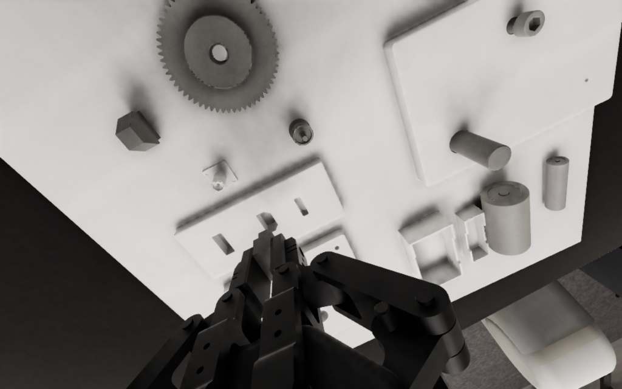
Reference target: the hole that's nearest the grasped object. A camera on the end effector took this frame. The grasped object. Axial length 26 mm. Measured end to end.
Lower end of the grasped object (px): (269, 240)
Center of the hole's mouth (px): (268, 222)
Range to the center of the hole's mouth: 20.8 cm
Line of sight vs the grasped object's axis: 32°
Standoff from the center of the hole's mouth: 24.7 mm
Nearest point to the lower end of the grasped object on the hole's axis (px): (269, 242)
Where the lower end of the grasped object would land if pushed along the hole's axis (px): (268, 220)
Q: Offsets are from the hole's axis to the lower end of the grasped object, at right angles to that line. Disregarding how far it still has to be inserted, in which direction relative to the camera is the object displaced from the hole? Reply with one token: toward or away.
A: toward
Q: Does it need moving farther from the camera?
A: Yes.
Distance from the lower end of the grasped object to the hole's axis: 1.7 mm
